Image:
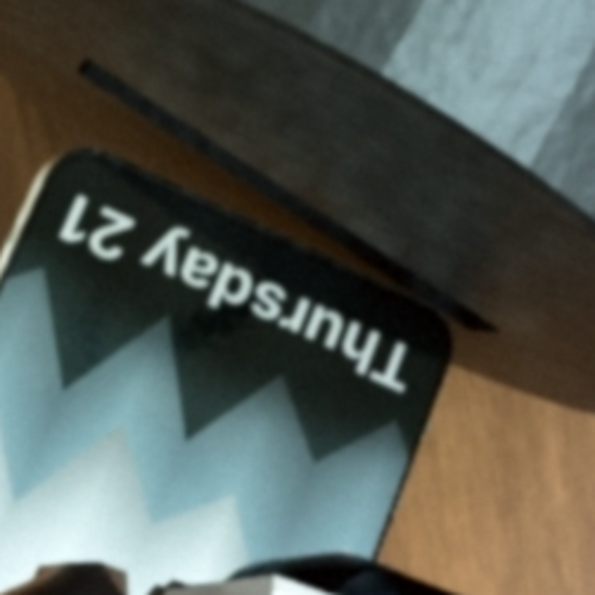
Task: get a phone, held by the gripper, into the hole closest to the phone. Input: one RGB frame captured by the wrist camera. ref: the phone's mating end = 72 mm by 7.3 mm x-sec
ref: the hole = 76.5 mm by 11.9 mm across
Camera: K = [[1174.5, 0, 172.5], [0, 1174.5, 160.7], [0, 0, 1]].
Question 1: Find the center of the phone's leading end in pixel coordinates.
(267, 228)
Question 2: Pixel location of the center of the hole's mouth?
(288, 201)
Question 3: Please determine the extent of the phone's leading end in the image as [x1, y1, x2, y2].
[76, 136, 454, 312]
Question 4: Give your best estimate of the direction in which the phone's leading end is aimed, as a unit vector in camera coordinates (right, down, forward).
[0.39, -0.90, 0.19]
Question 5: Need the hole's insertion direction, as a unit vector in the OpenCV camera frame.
[0.52, -0.83, 0.20]
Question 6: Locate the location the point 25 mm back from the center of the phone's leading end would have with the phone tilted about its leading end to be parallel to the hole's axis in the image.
(185, 366)
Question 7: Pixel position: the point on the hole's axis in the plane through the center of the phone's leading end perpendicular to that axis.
(273, 226)
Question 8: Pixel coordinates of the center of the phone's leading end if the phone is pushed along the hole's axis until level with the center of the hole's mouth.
(282, 202)
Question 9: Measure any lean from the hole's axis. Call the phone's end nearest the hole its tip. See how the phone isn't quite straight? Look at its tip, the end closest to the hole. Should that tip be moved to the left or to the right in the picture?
Right
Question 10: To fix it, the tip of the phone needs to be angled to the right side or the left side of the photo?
It needs to be angled to the right side.
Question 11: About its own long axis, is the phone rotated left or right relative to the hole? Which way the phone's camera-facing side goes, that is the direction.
Right
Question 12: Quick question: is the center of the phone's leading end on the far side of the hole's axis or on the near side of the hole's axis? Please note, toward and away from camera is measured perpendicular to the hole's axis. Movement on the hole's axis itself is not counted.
Far side
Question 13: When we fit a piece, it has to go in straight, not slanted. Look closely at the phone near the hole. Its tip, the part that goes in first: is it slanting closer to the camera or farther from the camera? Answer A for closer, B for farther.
A
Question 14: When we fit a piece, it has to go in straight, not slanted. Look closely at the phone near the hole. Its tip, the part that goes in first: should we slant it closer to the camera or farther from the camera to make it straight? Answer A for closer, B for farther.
B
